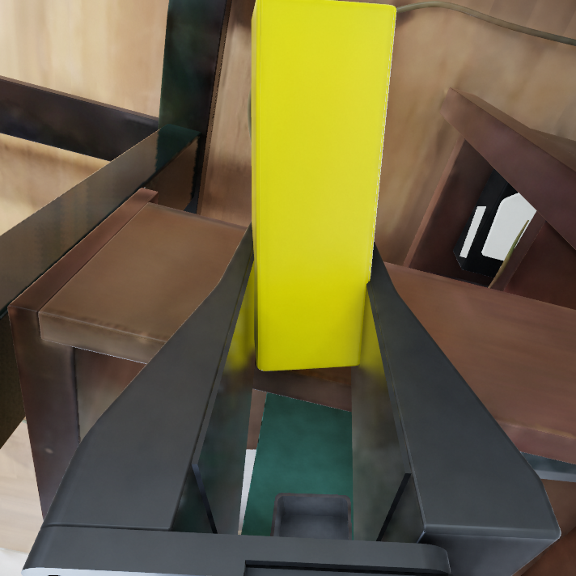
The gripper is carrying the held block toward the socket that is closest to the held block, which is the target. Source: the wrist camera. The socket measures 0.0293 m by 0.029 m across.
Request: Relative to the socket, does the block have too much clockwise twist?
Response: No.

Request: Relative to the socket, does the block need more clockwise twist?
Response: Yes.

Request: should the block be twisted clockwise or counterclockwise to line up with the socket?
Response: clockwise

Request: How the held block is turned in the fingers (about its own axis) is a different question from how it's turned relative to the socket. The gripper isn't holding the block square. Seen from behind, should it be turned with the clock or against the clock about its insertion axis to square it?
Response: It should be turned with the clock.

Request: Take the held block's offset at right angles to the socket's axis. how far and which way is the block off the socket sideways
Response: 3.6 mm right

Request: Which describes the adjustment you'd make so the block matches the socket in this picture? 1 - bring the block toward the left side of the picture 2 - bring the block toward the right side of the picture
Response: 1

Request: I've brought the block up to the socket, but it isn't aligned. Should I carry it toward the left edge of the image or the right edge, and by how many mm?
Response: The left edge, 3.6 mm

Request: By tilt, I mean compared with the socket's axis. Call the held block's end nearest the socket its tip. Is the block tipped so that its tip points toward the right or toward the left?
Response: Its tip points toward the left.

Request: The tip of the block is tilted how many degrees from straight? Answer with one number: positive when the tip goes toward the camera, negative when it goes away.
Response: +9°

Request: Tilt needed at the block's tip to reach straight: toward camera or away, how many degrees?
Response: Away, 9°

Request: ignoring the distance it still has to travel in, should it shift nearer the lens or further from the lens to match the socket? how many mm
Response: nearer the lens, 2.9 mm

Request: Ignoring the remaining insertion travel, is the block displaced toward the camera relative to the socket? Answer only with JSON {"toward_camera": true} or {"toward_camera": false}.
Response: {"toward_camera": false}

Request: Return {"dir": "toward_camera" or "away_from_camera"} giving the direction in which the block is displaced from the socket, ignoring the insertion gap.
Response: {"dir": "away_from_camera"}
